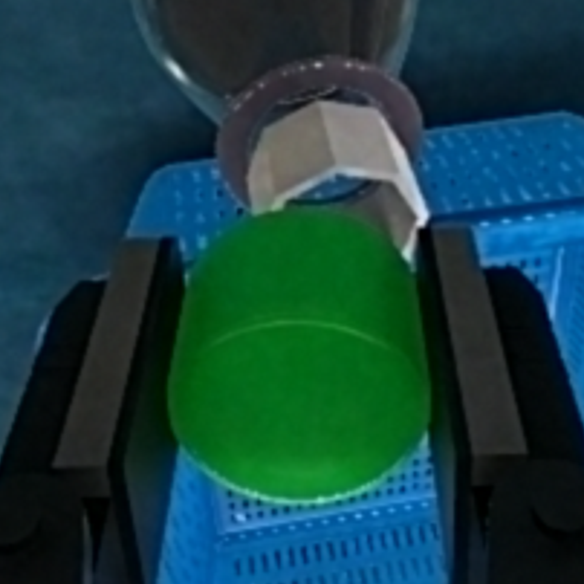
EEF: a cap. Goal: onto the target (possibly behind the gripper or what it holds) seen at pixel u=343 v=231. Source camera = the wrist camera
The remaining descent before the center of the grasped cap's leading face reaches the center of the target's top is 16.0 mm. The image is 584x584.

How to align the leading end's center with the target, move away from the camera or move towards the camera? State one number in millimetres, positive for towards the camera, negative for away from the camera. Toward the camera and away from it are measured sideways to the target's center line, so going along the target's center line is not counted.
-4.5
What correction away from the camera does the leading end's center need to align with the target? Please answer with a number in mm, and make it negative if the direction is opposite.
4.5
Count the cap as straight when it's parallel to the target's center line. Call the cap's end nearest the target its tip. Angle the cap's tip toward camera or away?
toward
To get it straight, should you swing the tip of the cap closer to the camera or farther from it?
closer
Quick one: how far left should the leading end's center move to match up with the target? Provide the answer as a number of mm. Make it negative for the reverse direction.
-7.9
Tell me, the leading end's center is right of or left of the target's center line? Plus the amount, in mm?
7.9 mm left
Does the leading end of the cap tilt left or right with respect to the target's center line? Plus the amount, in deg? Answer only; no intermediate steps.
8.4° right
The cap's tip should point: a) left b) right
a
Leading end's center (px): [302, 305]
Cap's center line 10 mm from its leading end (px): [300, 360]
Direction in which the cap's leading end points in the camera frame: [0.02, -0.43, 0.90]
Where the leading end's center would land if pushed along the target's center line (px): [285, 222]
